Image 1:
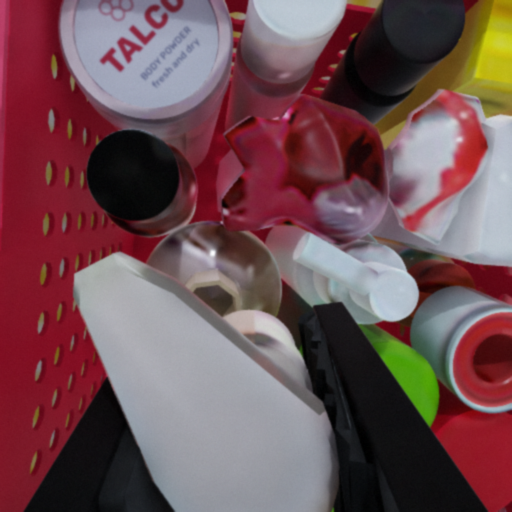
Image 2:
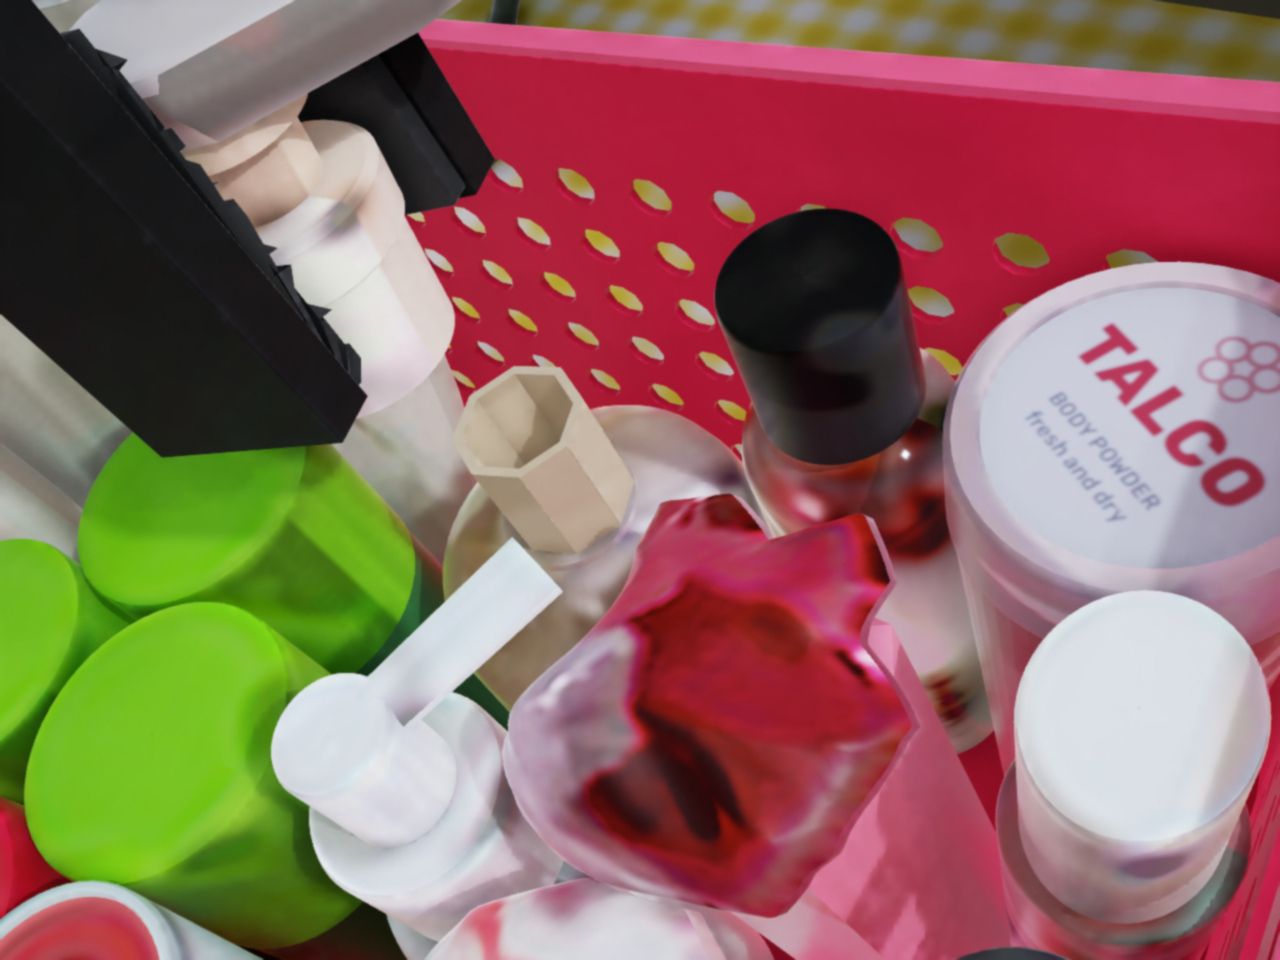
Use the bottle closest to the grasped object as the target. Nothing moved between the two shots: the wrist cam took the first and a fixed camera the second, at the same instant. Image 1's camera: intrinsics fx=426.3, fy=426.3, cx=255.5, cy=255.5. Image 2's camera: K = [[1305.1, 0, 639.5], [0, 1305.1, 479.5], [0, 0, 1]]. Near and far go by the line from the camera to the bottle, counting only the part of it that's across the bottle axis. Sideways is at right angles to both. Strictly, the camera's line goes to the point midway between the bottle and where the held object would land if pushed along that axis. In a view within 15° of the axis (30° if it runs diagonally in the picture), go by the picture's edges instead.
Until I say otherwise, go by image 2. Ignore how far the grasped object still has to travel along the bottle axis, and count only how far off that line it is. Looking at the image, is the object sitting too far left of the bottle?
Yes
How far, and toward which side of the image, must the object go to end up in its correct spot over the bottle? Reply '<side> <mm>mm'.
right 10.1mm
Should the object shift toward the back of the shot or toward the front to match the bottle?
Toward the back
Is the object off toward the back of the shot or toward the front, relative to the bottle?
Toward the front
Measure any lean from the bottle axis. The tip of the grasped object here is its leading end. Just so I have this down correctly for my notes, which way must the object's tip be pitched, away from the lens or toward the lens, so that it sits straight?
Away
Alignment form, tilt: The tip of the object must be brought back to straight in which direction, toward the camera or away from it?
The tip must be brought back 4° away from the camera.
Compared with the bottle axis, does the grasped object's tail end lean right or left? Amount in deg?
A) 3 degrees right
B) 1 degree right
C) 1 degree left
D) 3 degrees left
A
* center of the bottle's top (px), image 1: (210, 311)
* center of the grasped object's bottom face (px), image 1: (248, 356)
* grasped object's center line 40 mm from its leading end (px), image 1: (253, 452)
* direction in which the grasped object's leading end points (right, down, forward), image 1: [-0.03, -0.13, 0.99]
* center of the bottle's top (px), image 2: (517, 419)
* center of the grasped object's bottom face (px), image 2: (366, 348)
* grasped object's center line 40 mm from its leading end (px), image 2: (182, 79)
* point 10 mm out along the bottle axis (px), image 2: (487, 377)
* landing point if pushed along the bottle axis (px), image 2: (463, 467)
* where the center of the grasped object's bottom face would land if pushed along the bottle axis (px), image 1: (239, 325)
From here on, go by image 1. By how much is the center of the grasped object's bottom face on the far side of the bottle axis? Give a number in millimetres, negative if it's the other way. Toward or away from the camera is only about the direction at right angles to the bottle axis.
6.3
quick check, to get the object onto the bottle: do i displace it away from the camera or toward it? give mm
toward the camera, 6.3 mm
